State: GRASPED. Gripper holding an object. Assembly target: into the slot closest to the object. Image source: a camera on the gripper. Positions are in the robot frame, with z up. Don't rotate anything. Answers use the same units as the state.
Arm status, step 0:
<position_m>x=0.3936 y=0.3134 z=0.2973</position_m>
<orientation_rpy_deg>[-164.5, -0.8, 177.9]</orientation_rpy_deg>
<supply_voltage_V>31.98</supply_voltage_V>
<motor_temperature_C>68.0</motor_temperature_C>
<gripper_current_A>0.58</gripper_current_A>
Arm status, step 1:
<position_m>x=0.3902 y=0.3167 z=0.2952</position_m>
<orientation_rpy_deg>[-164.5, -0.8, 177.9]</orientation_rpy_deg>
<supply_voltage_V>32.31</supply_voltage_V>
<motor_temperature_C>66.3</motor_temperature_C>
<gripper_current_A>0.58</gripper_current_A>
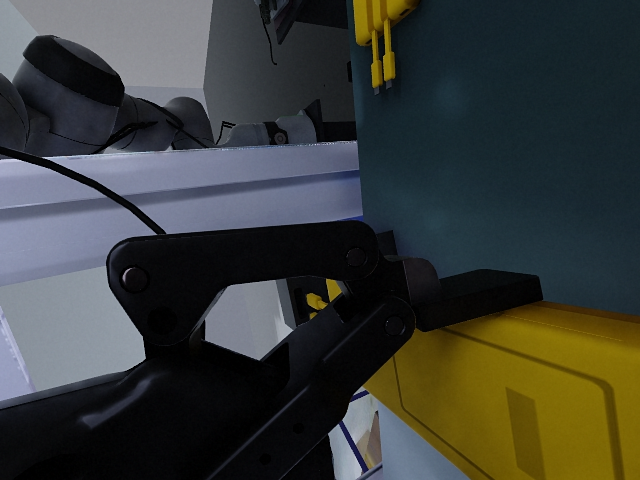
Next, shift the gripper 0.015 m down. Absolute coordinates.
x=0.3902 y=0.3167 z=0.2802
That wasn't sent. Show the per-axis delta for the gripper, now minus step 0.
x=-0.0034 y=0.0033 z=-0.0021
